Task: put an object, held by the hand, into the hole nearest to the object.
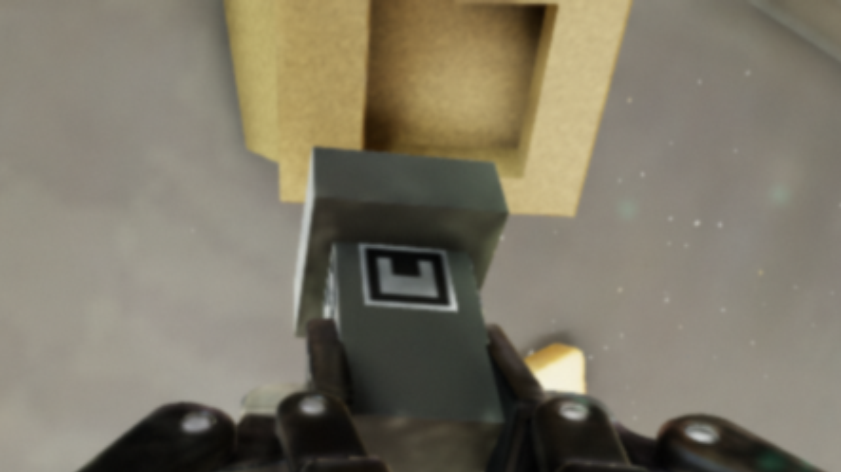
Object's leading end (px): (387, 228)
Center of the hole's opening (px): (450, 94)
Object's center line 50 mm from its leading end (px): (407, 382)
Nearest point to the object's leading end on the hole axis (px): (453, 161)
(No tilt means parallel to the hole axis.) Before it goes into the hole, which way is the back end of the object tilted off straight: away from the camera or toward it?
The back end is tilted 6° away from the camera.
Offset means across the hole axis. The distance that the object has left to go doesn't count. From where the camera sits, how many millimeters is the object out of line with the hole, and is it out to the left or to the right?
14.9 mm, to the left
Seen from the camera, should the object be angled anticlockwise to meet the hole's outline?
Yes
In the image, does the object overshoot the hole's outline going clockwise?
Yes.
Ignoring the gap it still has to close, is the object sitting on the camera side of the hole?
No
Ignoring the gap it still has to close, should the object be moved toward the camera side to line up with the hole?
Yes
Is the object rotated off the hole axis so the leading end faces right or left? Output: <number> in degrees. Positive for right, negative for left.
-7
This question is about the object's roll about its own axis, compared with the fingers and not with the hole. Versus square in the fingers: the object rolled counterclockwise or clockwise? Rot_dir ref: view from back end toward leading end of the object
Clockwise
